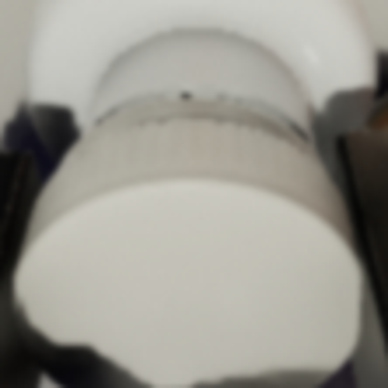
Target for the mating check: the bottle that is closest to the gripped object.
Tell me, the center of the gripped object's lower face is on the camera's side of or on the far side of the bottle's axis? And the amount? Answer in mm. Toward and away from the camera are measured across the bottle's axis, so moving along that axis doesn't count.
3 mm to the far side

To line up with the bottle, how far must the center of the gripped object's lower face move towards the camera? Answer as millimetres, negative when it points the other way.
+3

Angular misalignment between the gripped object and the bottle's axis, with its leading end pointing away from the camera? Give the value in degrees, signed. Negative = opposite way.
-1

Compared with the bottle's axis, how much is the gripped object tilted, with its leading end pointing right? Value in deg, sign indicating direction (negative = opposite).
-1
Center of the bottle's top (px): [196, 188]
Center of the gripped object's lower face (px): [192, 214]
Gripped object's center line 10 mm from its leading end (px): [191, 273]
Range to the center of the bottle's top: 9.3 cm
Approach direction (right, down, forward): [0.00, -0.51, 0.86]
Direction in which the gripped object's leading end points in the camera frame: [-0.02, -0.52, 0.85]
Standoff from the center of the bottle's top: 1 mm
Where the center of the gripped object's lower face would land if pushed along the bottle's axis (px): [192, 207]
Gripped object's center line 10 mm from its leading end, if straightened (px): [189, 272]
